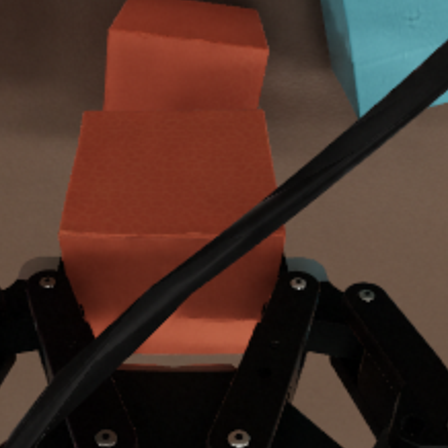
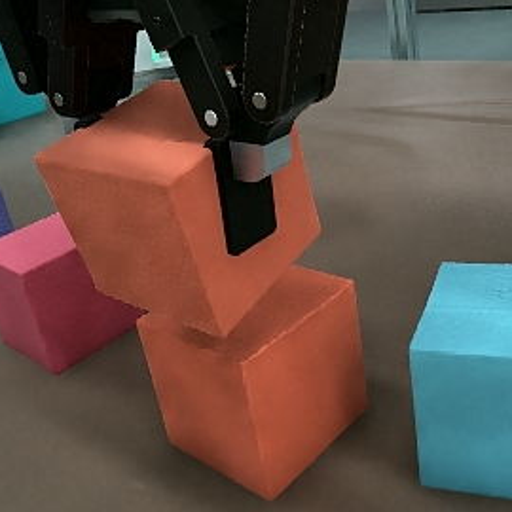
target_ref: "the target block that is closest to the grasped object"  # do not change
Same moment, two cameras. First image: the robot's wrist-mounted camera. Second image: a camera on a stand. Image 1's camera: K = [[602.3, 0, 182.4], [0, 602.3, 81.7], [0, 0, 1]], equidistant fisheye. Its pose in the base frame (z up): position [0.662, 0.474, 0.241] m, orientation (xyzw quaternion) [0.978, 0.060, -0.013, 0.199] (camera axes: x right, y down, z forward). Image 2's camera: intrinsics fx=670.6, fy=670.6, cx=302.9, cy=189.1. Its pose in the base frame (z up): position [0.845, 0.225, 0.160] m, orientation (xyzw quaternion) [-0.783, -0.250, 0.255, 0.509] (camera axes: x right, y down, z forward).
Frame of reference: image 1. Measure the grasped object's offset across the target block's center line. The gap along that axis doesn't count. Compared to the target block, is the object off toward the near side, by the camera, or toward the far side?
Toward the far side, 13.2 mm.
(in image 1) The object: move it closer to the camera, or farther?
Closer
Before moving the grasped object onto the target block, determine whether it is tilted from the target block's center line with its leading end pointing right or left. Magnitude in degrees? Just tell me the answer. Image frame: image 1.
5° left
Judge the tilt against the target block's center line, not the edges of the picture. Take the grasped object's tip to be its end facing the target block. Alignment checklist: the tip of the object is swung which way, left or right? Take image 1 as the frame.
left
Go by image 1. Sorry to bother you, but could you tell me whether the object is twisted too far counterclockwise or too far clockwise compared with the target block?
Counterclockwise
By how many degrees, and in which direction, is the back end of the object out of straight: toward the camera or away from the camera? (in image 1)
10°, away from the camera
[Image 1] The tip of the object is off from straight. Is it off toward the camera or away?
toward
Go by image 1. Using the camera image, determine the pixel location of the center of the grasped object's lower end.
(174, 174)
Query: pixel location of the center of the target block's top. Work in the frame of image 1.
(179, 115)
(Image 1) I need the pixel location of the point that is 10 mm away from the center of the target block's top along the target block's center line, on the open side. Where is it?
(178, 127)
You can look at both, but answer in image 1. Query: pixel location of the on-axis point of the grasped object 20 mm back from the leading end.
(174, 213)
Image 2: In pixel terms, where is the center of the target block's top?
(245, 299)
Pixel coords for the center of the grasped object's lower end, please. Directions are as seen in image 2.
(210, 263)
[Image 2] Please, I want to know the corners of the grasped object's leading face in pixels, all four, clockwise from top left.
(95, 294), (200, 205), (323, 232), (224, 341)
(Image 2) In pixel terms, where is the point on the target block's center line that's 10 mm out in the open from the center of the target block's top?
(241, 276)
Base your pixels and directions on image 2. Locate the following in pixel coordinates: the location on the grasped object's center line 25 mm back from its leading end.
(191, 207)
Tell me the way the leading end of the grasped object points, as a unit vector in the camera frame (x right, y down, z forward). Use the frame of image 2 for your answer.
[0.19, 0.84, 0.51]
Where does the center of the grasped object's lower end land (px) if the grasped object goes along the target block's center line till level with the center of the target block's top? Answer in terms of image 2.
(222, 315)
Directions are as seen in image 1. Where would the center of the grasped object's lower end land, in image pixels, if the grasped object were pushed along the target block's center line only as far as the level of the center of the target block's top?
(177, 145)
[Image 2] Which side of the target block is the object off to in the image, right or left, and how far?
Left, 10.1 mm
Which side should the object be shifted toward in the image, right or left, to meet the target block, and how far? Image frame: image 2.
Right, 10.1 mm
